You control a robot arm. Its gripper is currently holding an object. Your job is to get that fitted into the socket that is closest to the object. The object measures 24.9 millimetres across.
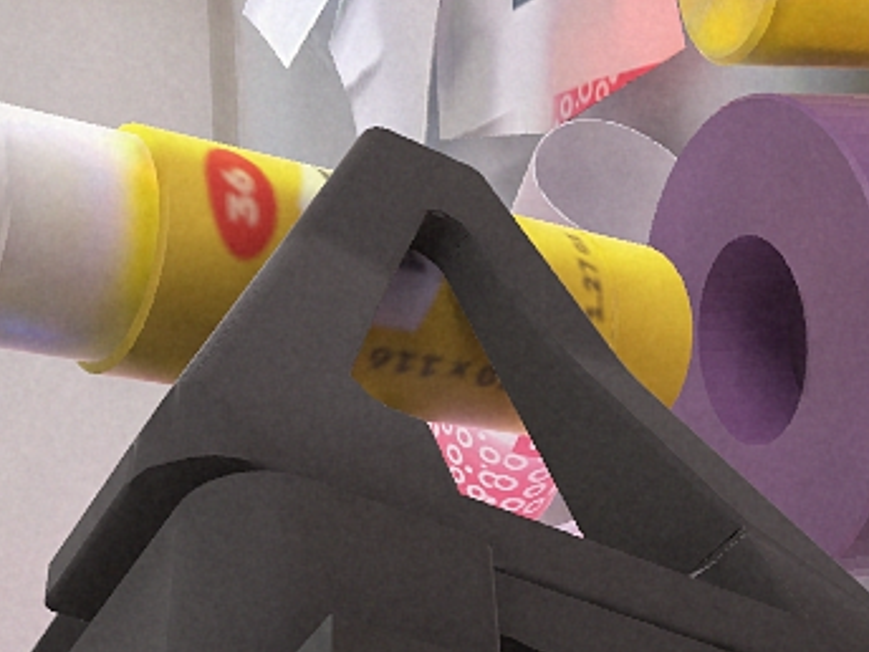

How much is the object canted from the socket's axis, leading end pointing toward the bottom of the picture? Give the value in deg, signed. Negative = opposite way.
10

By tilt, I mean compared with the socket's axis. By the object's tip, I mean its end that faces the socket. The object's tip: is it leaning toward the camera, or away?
away

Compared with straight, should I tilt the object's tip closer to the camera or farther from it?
Closer to the camera.

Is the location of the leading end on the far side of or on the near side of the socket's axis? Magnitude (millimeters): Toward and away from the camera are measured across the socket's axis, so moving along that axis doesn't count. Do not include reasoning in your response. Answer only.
2.1 mm to the near side

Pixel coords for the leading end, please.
(624, 346)

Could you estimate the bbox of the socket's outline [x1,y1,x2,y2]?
[698, 235, 806, 446]

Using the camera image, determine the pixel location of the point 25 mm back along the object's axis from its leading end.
(459, 314)

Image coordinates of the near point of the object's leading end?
(697, 348)

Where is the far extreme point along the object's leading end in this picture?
(559, 344)

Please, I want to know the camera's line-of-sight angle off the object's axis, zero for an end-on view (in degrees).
49

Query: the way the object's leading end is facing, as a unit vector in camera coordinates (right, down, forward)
[0.81, 0.14, 0.56]

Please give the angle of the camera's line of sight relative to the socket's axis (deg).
59

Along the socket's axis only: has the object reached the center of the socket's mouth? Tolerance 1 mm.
No

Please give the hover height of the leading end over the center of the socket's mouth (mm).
18.5

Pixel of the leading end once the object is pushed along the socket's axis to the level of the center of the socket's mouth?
(758, 341)
